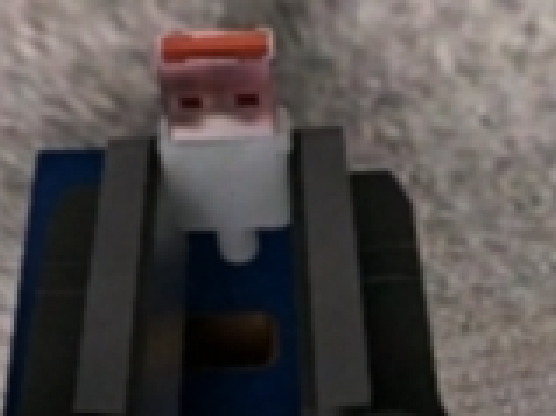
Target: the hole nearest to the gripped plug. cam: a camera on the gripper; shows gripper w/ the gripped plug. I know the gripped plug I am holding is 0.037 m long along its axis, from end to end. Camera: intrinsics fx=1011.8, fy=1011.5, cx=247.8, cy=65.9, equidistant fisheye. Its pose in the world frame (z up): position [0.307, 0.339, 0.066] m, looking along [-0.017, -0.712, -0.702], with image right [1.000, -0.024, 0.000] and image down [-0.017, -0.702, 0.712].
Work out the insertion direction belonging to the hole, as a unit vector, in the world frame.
[0.02, -1.00, 0.00]
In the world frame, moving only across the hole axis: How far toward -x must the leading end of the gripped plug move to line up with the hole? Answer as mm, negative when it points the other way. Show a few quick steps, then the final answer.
Move to the right ≈ -5.1 mm, along [0.99, 0.02, -0.12]
Move away from the viewer ≈ -9.6 mm, along [-0.12, 0.00, -0.99]
x: -5.1 × 0.99 + -9.6 × -0.12 = -3.9 mm
So: 3.9
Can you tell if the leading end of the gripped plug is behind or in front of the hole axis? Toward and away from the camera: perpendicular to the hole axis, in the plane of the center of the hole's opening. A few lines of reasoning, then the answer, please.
Leading end at (238, 248), hole at (211, 341)
Gap along the axis ≈ 6.6 mm
Pushed straight in, it lands at (241, 275)
Its miss has a component of 61.4 px away from the viewer
Scale that way ≈ 6.38 px/mm
Offset = 61.4 / 6.38 = 9.6 mm
So: Behind
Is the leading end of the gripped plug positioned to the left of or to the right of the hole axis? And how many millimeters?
Right, 5.1 mm
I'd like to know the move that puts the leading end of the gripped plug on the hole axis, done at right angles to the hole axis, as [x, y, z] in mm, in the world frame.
[-3.9, -0.1, 10.2]
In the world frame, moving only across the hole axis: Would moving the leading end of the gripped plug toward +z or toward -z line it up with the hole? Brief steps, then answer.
Move to the right ≈ -5.1 mm, along [0.99, 0.02, -0.12]
Move away from the viewer ≈ -9.6 mm, along [-0.12, 0.00, -0.99]
z: -5.1 × -0.12 + -9.6 × -0.99 = 10.1 mm
So: +z
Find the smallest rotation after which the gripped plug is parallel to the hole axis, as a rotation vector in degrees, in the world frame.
[0, 0, -1]
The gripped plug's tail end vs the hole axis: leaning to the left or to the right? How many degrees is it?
Left, 1°
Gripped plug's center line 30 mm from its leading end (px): (219, 91)
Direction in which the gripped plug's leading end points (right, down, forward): [0.06, 0.70, 0.71]
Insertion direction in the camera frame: [0.05, 0.70, 0.71]
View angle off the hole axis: 29°
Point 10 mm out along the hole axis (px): (205, 301)
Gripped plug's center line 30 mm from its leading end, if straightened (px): (223, 91)
